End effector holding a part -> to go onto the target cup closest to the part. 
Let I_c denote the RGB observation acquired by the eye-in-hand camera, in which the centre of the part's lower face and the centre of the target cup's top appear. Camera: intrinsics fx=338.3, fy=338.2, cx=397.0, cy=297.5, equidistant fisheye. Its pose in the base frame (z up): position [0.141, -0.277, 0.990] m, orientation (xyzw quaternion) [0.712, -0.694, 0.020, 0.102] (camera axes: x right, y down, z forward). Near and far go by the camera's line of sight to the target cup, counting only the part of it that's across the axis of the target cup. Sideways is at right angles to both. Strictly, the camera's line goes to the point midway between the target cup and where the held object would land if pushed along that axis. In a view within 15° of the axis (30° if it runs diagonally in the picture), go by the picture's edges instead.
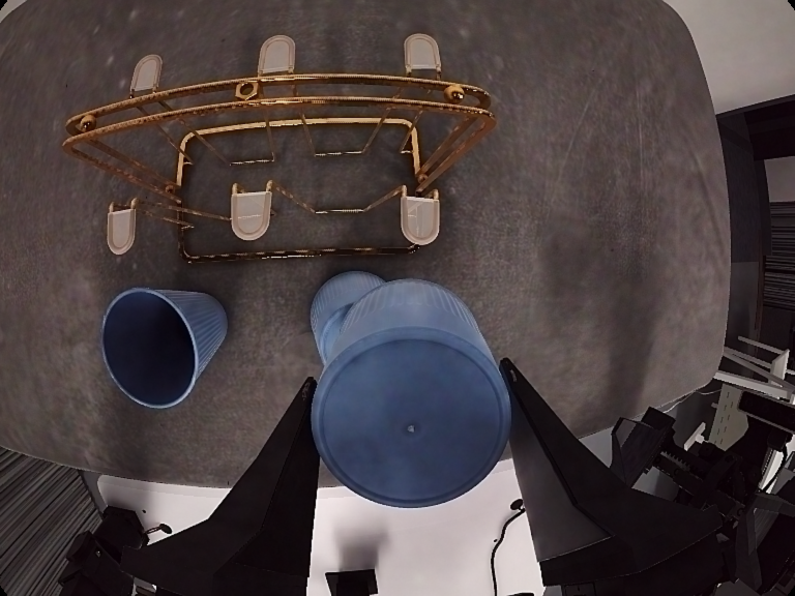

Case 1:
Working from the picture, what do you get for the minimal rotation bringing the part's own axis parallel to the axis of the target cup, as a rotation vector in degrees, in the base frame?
[12, -4, 0]
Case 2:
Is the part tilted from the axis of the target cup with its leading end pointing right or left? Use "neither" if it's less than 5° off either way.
Right
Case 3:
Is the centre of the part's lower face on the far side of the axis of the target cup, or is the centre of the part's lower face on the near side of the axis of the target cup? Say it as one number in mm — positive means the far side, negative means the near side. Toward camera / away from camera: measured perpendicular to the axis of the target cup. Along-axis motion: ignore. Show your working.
Leading end at (409, 352), target cup at (364, 346)
Gap along the axis ≈ 15.9 mm
Pushed straight on, it lands at (404, 345)
Its miss has a component of 16.8 px to the far side
Scale that way ≈ 1.55 px/mm
Offset = 16.8 / 1.55 = 10.8 mm
Final answer: 10.8
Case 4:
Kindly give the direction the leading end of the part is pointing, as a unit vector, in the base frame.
[-0.07, -0.20, -0.98]
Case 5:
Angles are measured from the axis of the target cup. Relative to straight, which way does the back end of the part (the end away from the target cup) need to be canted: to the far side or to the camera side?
Far side
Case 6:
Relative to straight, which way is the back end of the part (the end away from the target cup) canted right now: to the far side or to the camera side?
Camera side
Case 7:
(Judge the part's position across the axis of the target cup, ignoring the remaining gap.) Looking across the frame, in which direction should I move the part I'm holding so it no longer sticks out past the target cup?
To the left.
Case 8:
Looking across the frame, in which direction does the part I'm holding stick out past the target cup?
To the right.
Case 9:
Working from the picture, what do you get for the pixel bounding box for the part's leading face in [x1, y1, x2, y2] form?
[337, 278, 480, 419]
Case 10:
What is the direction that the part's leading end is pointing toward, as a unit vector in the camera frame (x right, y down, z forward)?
[0.03, -0.04, 1.00]
